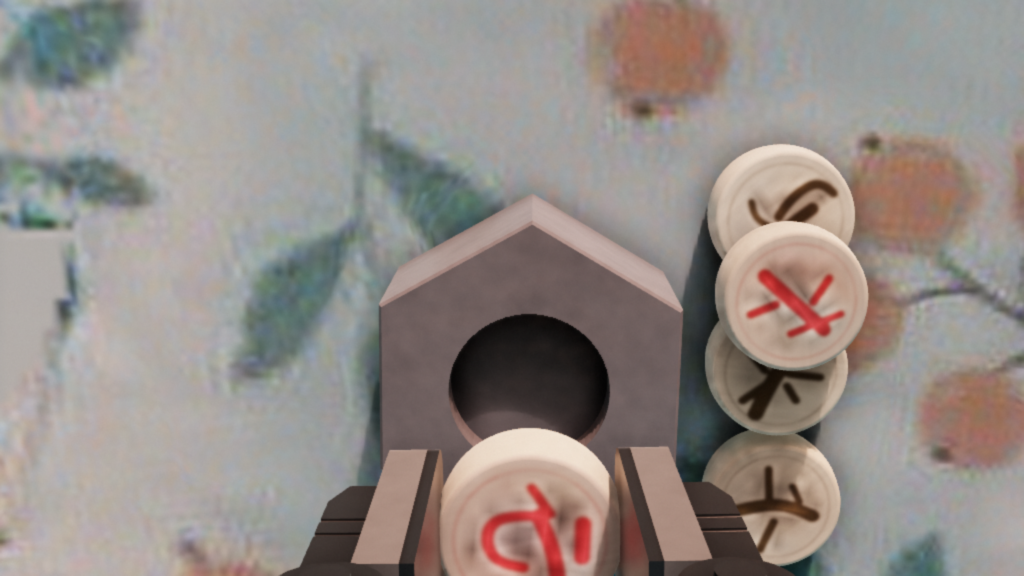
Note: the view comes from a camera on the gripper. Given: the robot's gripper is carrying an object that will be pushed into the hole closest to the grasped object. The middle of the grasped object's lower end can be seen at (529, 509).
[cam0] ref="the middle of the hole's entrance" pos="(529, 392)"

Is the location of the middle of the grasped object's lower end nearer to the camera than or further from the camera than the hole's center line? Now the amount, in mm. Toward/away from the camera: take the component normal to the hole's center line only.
Further, 7 mm
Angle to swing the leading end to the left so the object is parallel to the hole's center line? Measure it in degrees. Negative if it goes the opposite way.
-0.4
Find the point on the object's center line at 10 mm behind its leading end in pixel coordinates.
(529, 541)
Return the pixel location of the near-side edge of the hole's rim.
(529, 314)
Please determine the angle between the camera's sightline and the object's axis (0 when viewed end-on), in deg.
23.9°
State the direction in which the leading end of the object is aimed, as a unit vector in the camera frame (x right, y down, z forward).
[0.01, -0.23, 0.97]
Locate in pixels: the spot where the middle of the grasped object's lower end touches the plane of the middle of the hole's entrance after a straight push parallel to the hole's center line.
(529, 434)
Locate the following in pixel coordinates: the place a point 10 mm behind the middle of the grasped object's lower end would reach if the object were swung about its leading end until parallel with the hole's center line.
(529, 541)
